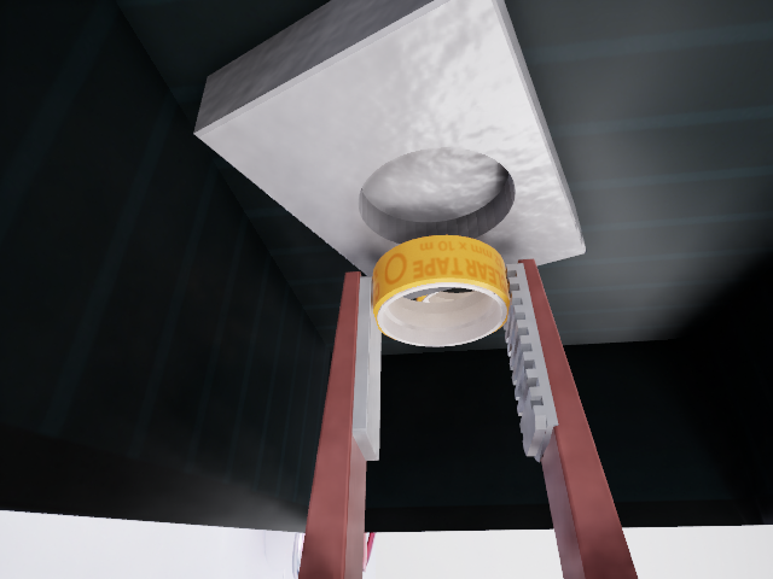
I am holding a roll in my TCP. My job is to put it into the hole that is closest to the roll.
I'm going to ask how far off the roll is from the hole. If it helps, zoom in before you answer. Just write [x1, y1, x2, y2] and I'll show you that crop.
[290, 140, 600, 450]
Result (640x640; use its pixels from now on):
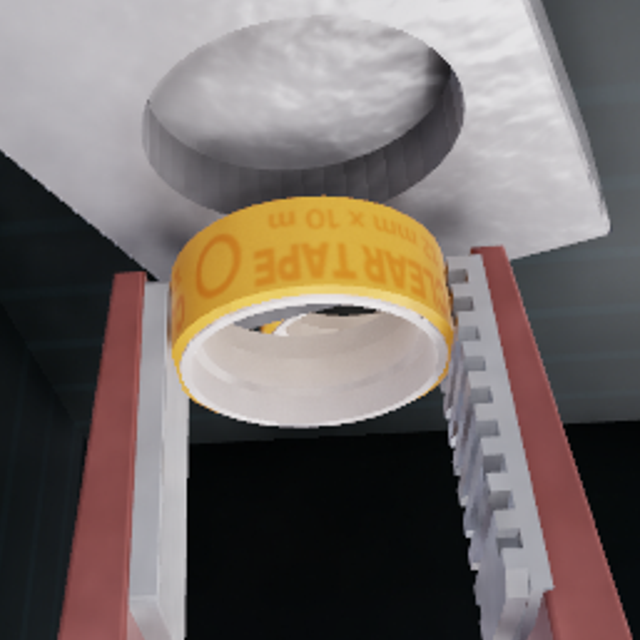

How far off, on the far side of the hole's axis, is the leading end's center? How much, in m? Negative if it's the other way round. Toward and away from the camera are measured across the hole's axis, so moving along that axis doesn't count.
0.0213

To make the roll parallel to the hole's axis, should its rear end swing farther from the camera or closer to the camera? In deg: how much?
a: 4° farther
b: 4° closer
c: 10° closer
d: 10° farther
a

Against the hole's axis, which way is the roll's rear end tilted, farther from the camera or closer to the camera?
Closer
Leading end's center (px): (305, 276)
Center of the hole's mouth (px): (300, 133)
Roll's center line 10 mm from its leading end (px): (310, 343)
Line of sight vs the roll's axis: 56°
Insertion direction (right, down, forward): [-0.01, -0.88, 0.47]
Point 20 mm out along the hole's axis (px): (313, 289)
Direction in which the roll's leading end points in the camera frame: [0.00, -0.84, 0.54]

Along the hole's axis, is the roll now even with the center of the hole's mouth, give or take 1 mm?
No
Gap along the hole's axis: 0.0061 m
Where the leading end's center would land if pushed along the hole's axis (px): (302, 236)
